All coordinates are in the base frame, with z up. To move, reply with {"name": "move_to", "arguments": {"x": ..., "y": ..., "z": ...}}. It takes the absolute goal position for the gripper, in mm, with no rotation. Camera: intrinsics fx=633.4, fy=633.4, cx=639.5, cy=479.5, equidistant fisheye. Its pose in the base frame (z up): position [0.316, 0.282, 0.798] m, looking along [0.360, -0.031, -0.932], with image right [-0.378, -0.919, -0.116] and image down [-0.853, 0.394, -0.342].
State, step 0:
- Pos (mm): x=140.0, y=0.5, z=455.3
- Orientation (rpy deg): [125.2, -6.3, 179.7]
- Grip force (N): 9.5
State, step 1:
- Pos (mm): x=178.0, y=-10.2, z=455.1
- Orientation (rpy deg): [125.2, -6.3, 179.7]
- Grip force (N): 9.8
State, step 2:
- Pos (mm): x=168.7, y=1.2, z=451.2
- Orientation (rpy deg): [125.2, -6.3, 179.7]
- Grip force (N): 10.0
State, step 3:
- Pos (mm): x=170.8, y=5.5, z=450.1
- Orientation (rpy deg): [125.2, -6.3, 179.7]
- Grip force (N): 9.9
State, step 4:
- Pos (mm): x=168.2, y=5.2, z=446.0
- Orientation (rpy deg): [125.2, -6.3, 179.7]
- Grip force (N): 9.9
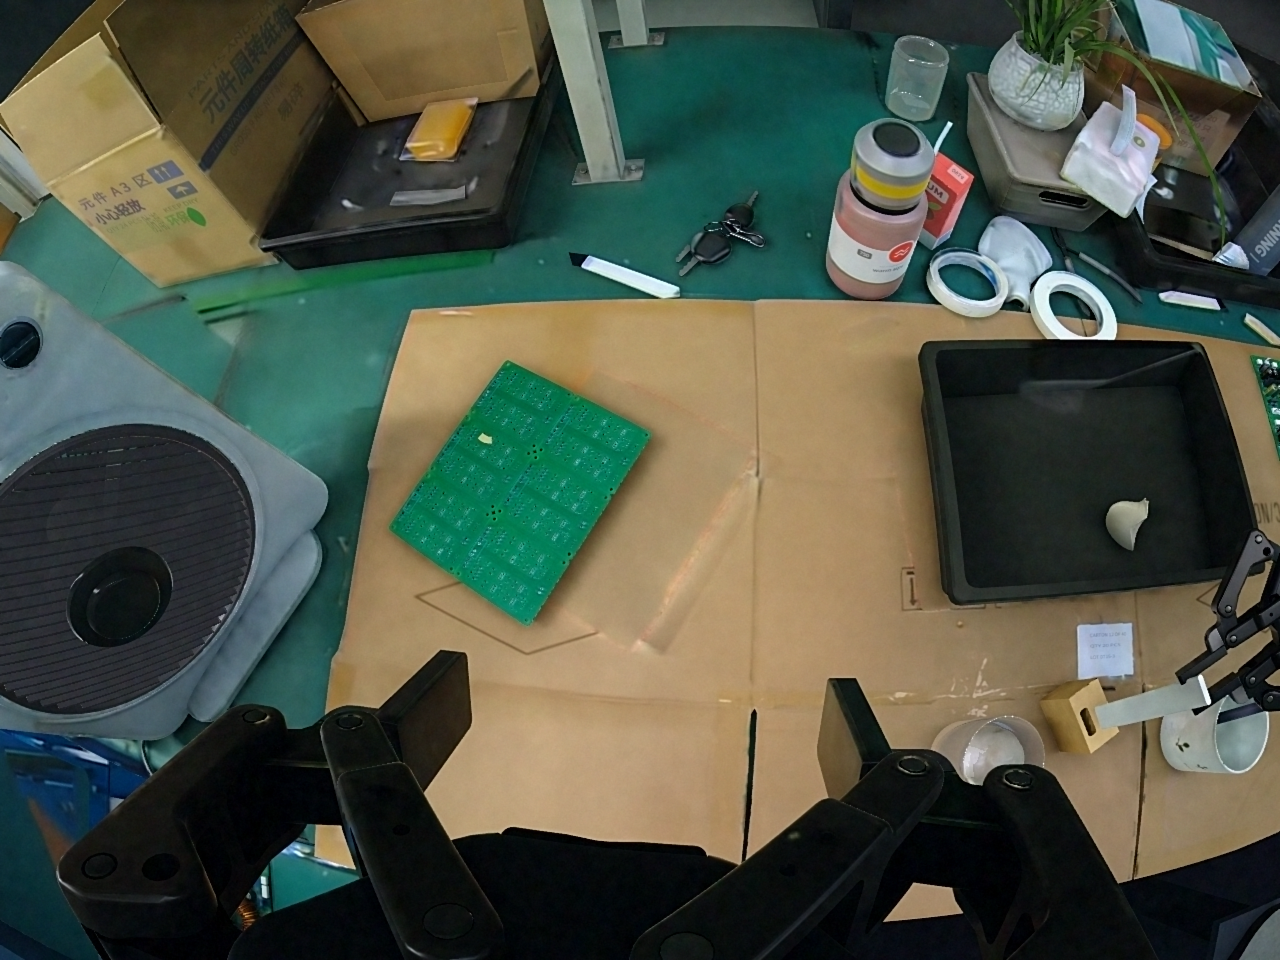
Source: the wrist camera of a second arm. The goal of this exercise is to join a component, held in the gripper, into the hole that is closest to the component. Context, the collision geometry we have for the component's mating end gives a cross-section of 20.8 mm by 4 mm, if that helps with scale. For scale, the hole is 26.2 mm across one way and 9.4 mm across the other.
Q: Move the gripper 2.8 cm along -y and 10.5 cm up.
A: {"name": "move_to", "arguments": {"x": 168.2, "y": -22.8, "z": 551.0}}
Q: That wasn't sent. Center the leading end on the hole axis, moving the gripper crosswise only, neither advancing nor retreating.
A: {"name": "move_to", "arguments": {"x": 164.3, "y": 4.8, "z": 446.0}}
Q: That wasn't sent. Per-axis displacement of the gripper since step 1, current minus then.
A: x=-9.8, y=15.4, z=-9.1
